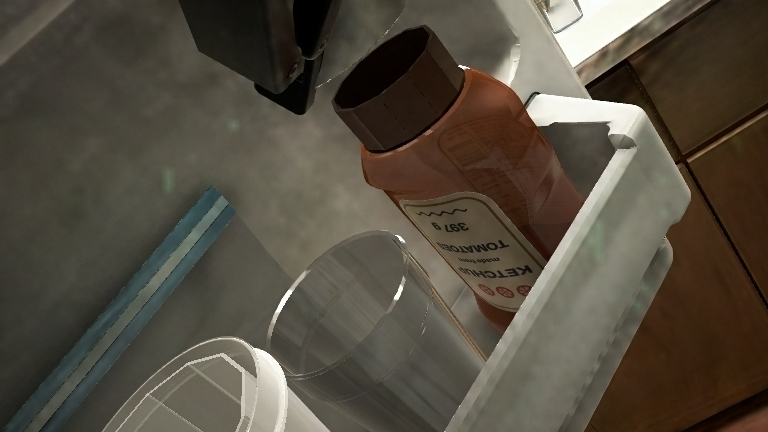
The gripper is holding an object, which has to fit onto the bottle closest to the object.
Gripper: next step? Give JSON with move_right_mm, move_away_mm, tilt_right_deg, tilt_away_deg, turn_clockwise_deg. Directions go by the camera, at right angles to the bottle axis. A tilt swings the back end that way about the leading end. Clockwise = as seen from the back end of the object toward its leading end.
{"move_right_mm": 3.3, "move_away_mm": 0.2, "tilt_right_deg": 0, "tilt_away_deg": -1, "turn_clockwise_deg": 0}
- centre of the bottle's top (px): [380, 67]
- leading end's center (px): [348, 42]
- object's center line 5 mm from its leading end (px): [340, 31]
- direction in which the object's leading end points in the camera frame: [0.60, 0.66, 0.45]

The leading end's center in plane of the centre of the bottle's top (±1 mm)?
no
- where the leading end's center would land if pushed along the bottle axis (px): [373, 72]
